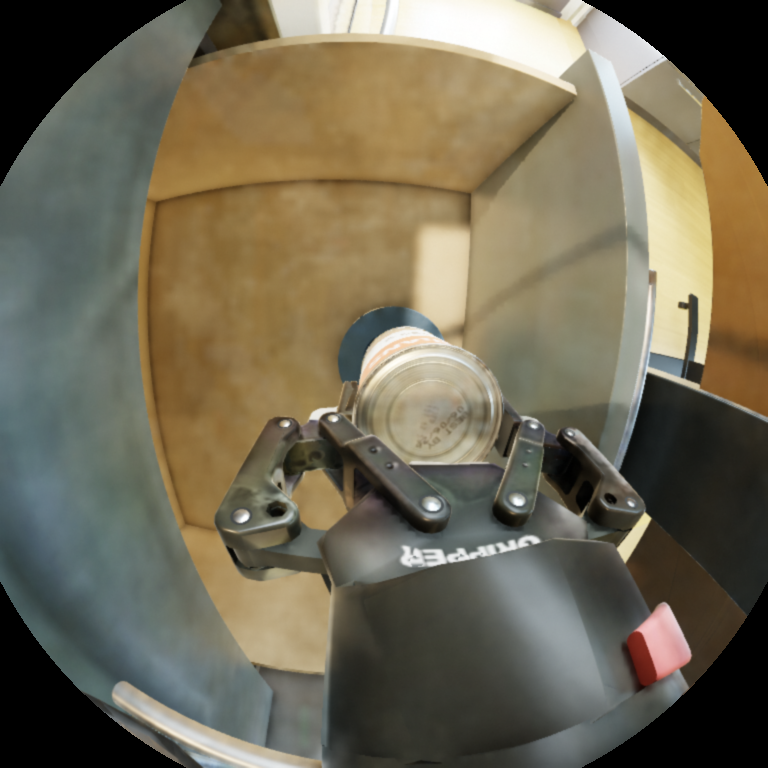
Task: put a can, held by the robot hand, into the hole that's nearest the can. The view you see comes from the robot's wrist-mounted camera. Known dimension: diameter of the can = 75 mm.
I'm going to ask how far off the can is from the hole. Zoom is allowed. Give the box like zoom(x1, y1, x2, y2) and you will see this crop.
zoom(320, 270, 490, 440)
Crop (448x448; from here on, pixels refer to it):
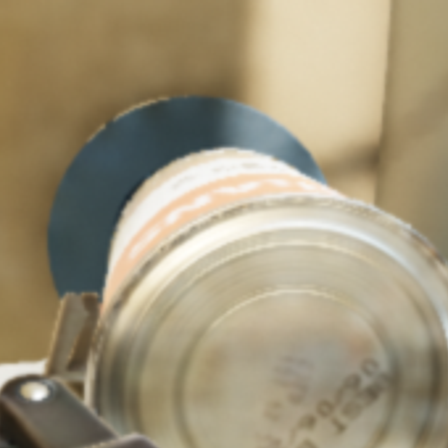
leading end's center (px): (227, 267)
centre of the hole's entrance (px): (195, 244)
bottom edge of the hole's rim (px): (194, 324)
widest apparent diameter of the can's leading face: 235 px
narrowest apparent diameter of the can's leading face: 227 px
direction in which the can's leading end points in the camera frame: [-0.03, -0.26, 0.97]
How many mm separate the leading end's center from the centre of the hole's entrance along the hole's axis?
Can't tell exactly when looking along the axis: probably 79 to 115 mm. A look from the side would settle it.
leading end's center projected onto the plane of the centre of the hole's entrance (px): (196, 217)
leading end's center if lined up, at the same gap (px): (225, 304)
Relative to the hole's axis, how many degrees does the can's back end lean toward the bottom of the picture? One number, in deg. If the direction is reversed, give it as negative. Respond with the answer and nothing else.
0
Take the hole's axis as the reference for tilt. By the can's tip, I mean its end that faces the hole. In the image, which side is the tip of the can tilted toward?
Right
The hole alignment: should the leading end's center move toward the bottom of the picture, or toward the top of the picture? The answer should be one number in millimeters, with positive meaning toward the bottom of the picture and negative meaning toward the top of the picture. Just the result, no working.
12.2
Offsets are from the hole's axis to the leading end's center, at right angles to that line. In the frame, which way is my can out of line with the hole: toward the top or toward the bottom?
top
